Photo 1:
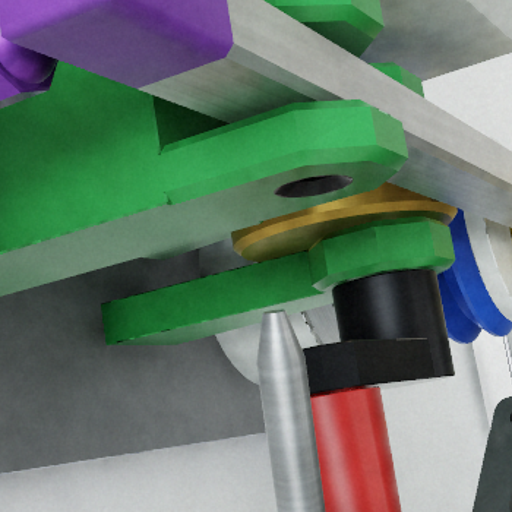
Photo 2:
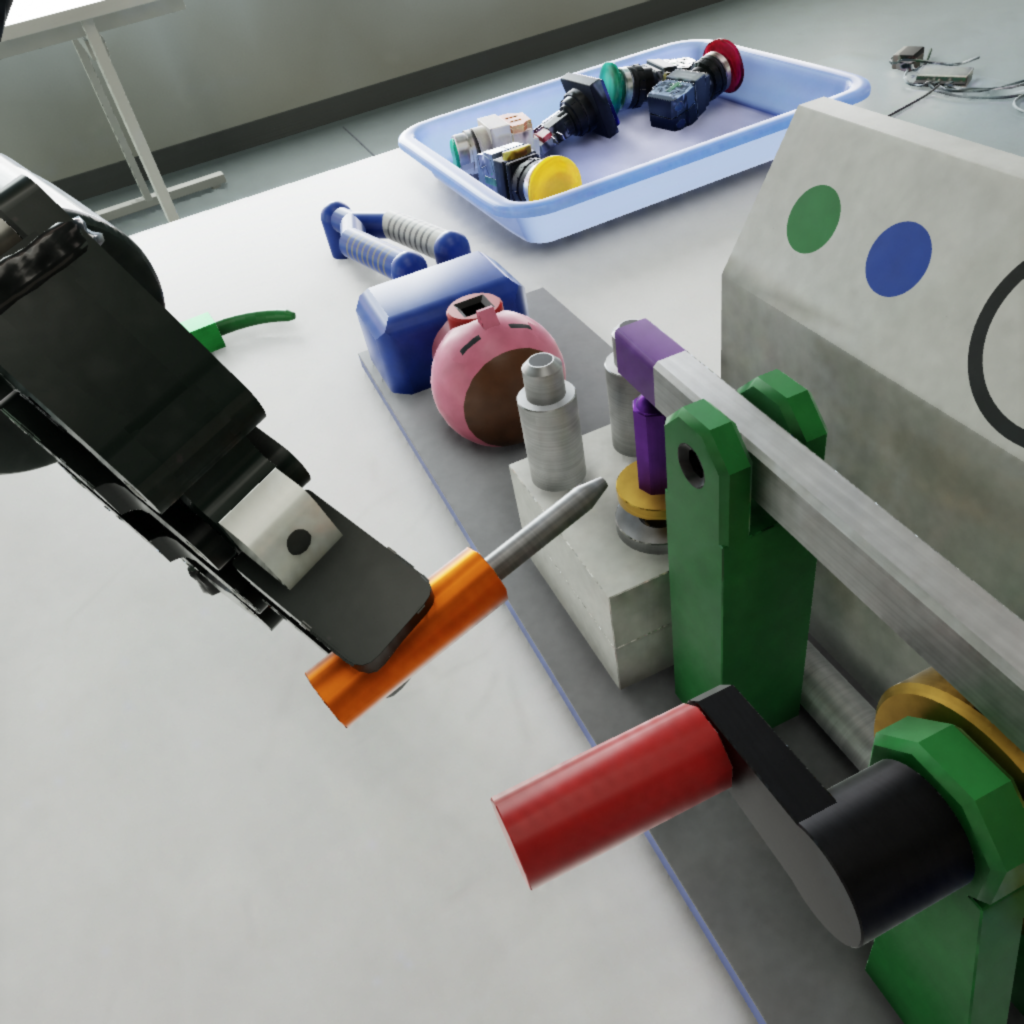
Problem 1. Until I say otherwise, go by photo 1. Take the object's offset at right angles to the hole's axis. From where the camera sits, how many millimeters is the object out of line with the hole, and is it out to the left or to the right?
7.5 mm, to the left

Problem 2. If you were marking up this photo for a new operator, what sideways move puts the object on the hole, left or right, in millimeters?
Right, 7.5 mm

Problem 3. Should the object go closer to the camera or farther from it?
Farther

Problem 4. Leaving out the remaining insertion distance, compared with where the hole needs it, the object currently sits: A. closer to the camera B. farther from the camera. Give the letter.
A

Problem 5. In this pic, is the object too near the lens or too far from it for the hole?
Too near

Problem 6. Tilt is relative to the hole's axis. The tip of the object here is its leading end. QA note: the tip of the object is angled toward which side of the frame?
Right

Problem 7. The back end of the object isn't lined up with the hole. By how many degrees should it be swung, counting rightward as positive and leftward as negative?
+2°

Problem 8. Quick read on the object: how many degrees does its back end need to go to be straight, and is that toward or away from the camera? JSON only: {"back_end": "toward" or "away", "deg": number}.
{"back_end": "toward", "deg": 15}
